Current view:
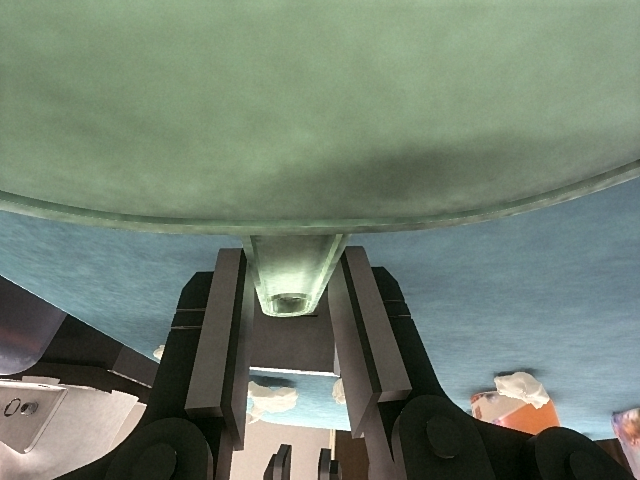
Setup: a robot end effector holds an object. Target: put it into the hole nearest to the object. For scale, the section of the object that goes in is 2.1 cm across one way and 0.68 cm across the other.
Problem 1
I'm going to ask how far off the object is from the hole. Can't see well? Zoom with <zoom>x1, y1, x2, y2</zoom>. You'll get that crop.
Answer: <zoom>160, 190, 360, 390</zoom>
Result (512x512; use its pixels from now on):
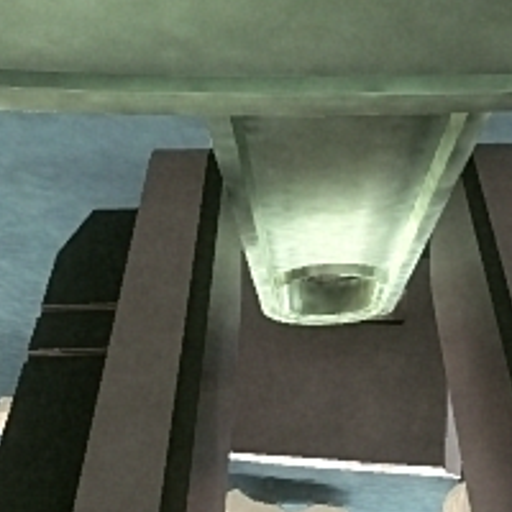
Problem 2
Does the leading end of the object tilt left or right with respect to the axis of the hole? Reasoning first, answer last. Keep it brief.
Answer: Leading end at (327, 304)
50 mm back along its center line: (338, 199)
If it were straight, that would be at (236, 203)
The difference has a component of 99.0 px right
At about 9.15 px/mm, that's 99.0 / 9.15 = 10.8 mm
Its tail end leans asin(10.8 / 50) = 12° that way, so its leading end points left
So: Left
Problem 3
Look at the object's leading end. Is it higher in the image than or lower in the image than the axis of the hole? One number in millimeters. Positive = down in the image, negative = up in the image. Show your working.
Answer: Leading end at (327, 304), hole at (345, 300)
Gap along the axis ≈ 12.6 mm
Pushed straight in, it lands at (341, 319)
Its miss has a component of 19.3 px down in the image
Scale that way ≈ 5.58 px/mm
Offset = 19.3 / 5.58 = 3.5 mm
So: 3.5
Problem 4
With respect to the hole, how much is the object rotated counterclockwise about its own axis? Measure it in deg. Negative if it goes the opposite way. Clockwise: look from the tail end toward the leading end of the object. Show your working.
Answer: Across its leading end, its midline runs from (295, 305) to (359, 302)
Matched to the hole, that would run from (295, 301) to (359, 307)
So it's rolled about 8° counterclockwise
So: 8
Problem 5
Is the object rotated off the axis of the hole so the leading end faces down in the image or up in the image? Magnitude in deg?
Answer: Down, 1°
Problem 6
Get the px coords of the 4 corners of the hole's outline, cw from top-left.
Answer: (288, 275), (408, 280), (405, 325), (283, 319)
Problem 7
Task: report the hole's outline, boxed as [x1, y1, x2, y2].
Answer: [283, 275, 408, 325]
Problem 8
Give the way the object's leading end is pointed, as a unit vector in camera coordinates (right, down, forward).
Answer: [-0.12, 0.43, 0.90]
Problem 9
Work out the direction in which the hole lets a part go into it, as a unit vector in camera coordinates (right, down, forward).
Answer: [0.10, 0.42, 0.90]
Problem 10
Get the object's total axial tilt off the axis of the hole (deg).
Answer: 13°
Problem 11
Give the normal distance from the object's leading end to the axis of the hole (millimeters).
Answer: 3.5 mm
